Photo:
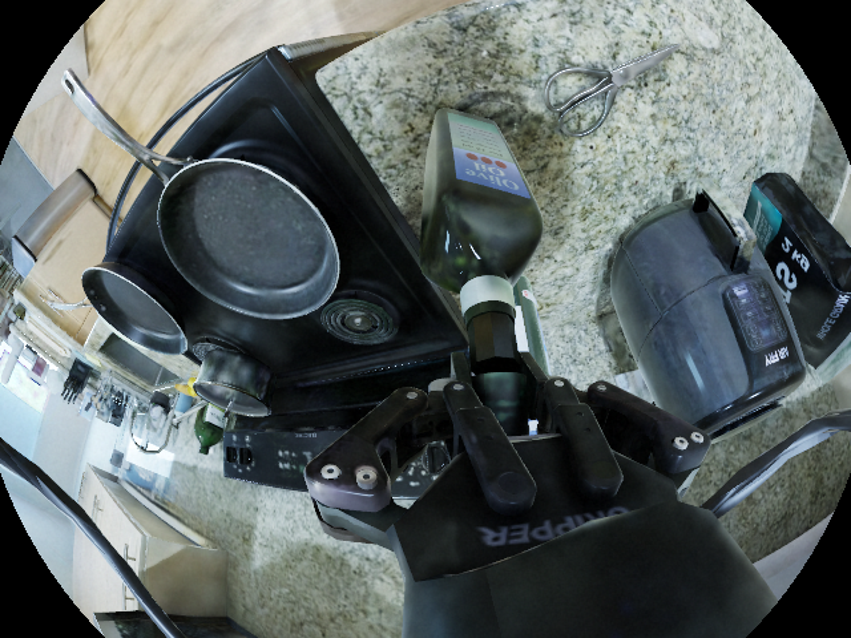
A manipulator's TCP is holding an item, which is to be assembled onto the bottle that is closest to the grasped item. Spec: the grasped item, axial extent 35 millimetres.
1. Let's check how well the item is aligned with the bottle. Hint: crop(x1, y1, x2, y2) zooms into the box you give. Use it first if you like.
crop(440, 330, 580, 470)
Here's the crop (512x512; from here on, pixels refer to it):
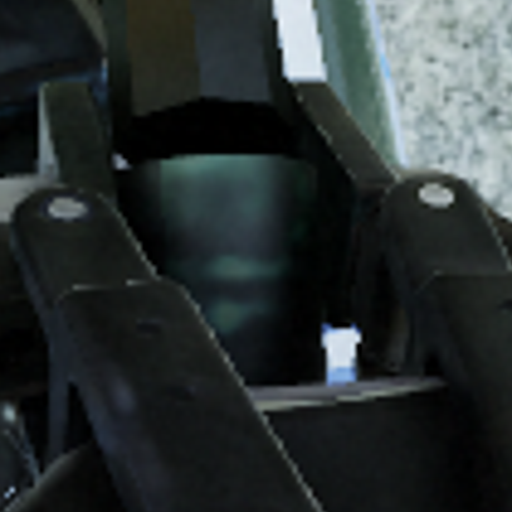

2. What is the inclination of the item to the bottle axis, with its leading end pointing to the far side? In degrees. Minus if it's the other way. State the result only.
-13

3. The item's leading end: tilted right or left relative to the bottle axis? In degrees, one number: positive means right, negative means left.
2

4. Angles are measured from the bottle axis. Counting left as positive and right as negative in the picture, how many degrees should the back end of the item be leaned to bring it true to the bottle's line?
-2°
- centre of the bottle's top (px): [203, 141]
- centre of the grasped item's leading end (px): [203, 180]
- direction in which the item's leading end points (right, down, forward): [0.01, -0.92, 0.40]
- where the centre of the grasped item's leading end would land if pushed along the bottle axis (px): [199, 143]
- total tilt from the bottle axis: 13°
